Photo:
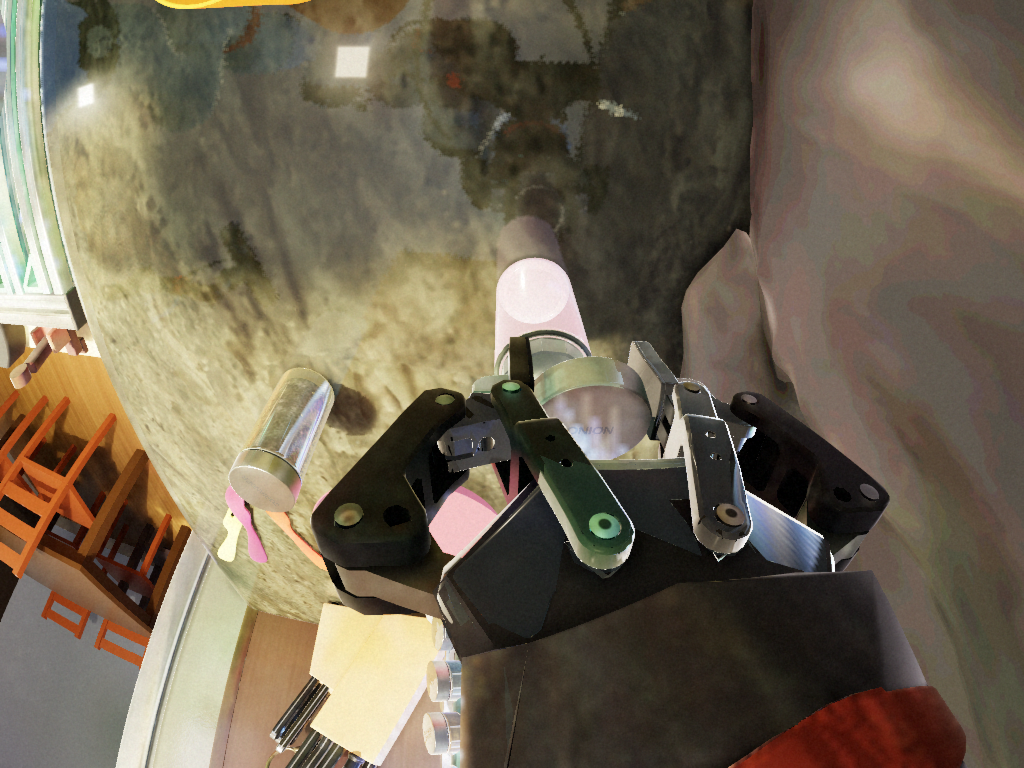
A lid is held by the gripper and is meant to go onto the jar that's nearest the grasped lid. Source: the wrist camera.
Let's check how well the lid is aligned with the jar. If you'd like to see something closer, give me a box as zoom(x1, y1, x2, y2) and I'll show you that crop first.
zoom(450, 210, 750, 510)
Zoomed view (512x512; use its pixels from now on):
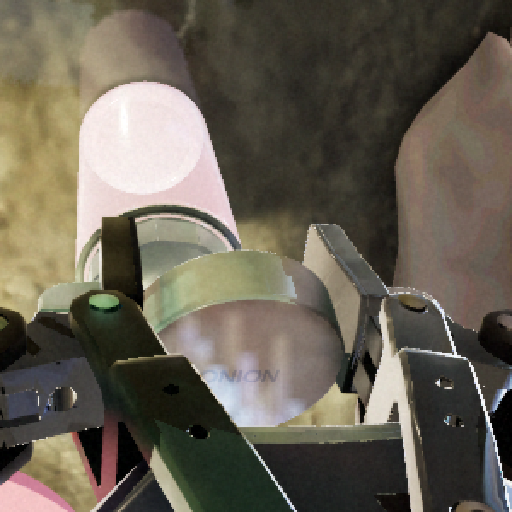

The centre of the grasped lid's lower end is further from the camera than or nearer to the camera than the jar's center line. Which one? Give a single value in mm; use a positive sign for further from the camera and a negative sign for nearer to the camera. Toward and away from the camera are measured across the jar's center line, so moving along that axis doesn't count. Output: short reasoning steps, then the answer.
Leading end at (230, 327), jar at (164, 304)
Gap along the axis ≈ 23.2 mm
Pushed straight on, it lands at (215, 261)
Its miss has a component of 33.4 px nearer to the camera
Scale that way ≈ 3.34 px/mm
Offset = 33.4 / 3.34 = 10.0 mm
Answer: -10.0

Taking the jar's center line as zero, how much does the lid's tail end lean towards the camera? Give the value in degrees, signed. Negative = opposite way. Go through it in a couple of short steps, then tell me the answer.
Leading end at (230, 327)
10 mm back along its center line: (236, 364)
If it were straight, that would be at (237, 360)
The difference has a component of 4.0 px further from the camera
At about 3.58 px/mm, that's 4.0 / 3.58 = 1.1 mm
Its tail end leans asin(1.1 / 10) = 6° that way, so its leading end points nearer to the camera
Answer: -6

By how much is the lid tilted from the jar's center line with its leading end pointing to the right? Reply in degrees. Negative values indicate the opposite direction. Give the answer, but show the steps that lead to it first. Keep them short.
Leading end at (230, 327)
10 mm back along its center line: (236, 364)
If it were straight, that would be at (237, 360)
The difference has a component of 0.9 px to the left
At about 5.02 px/mm, that's 0.9 / 5.02 = 0.2 mm
Its tail end leans asin(0.2 / 10) = 1° that way, so its leading end points to the right
Answer: +1
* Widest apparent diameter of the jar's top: 154 px
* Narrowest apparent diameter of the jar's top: 119 px
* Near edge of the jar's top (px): (151, 241)
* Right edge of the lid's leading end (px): (332, 310)
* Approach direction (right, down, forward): [-0.02, -0.62, 0.78]
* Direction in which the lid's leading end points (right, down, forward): [-0.02, -0.71, 0.70]
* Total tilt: 7°
